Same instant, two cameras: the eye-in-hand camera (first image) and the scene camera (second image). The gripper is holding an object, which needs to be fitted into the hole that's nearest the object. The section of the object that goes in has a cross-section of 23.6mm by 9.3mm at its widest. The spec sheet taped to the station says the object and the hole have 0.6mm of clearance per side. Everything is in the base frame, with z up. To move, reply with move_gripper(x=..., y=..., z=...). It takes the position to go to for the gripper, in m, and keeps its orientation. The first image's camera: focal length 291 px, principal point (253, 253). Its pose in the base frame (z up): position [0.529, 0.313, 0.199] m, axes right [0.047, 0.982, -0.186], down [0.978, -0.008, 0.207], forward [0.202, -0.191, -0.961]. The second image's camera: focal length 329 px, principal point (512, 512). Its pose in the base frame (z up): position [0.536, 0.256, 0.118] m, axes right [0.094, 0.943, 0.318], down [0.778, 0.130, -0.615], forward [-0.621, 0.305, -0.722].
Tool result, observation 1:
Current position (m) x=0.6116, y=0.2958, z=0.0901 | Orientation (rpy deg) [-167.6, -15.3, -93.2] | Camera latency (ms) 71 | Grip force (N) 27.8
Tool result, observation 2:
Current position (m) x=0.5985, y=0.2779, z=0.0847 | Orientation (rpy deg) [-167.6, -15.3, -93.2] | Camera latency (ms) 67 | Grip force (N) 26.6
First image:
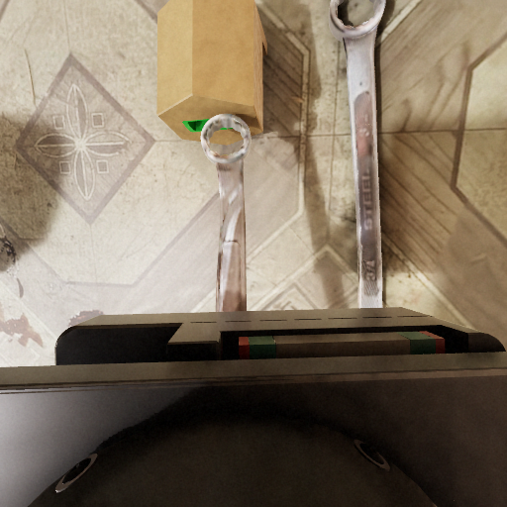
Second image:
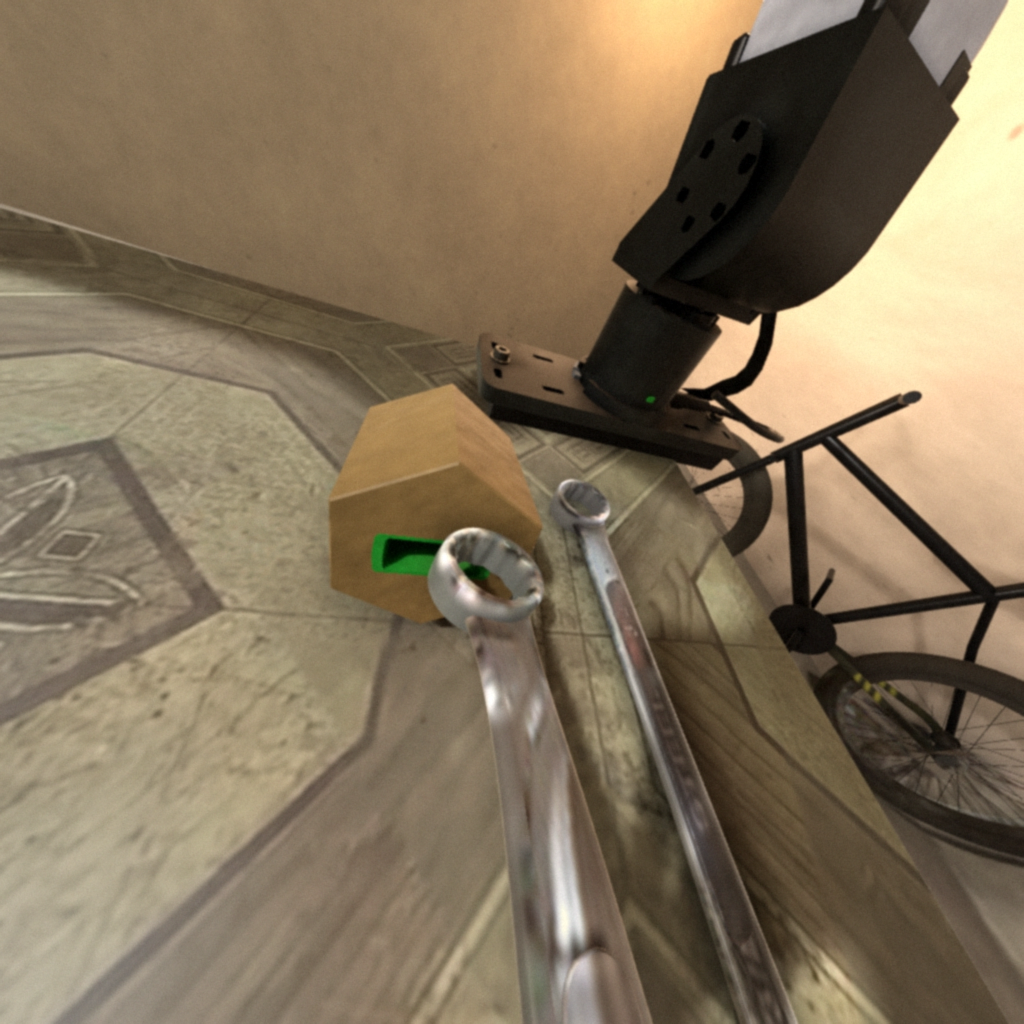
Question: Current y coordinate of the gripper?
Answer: 0.2779
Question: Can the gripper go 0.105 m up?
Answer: move_gripper(x=0.5985, y=0.2779, z=0.1897)
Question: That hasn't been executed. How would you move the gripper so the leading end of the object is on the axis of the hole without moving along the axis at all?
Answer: move_gripper(x=0.6003, y=0.2686, z=0.0773)
